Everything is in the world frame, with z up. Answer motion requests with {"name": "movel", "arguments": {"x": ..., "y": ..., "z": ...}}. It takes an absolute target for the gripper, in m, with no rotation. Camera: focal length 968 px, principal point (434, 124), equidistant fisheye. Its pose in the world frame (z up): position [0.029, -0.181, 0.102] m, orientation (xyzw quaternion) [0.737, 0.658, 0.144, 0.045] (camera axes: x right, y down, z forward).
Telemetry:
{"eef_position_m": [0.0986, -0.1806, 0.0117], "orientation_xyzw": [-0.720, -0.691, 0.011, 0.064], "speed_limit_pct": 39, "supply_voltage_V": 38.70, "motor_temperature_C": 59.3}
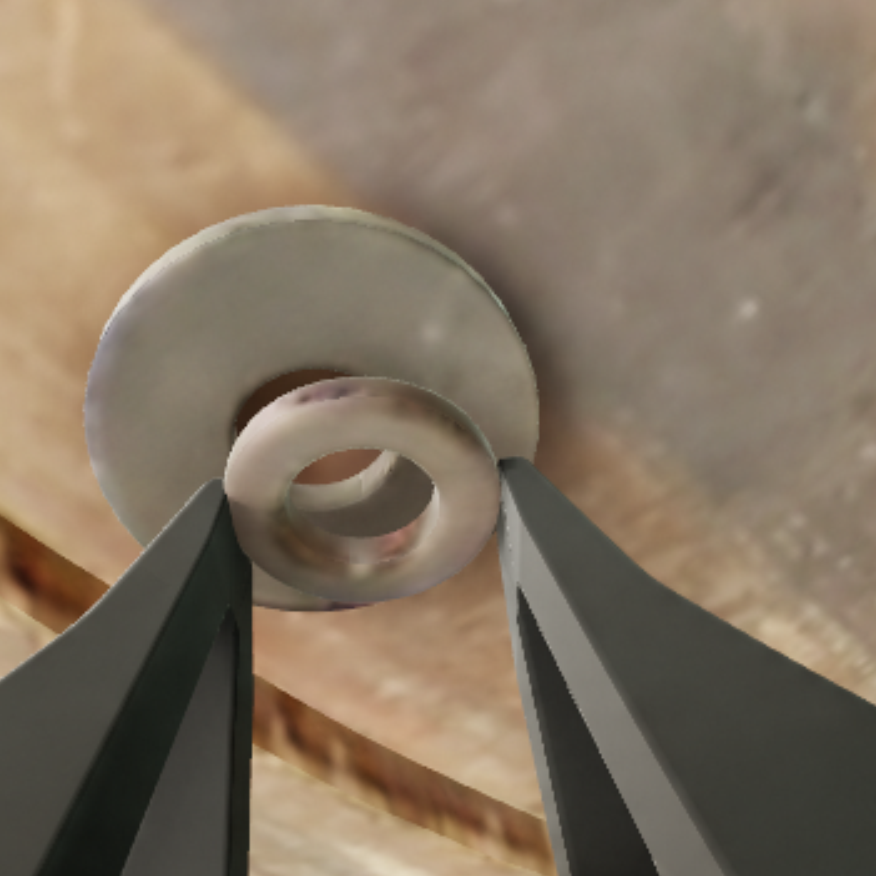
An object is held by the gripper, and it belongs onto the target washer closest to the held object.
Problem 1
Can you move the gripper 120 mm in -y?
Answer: {"name": "movel", "arguments": {"x": 0.0986, "y": -0.3006, "z": 0.0117}}

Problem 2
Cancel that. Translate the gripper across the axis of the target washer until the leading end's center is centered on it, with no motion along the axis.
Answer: {"name": "movel", "arguments": {"x": 0.0973, "y": -0.1852, "z": 0.0117}}
